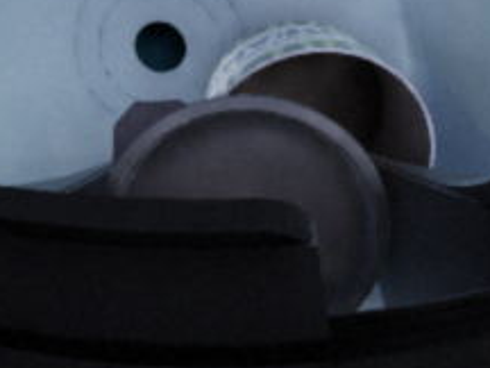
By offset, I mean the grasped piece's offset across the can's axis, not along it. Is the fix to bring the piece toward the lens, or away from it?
Toward the lens, 7.9 mm.
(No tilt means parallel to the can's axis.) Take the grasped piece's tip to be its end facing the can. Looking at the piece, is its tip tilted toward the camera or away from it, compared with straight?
away
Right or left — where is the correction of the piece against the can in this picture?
Right
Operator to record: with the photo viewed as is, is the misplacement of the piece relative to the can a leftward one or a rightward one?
Leftward
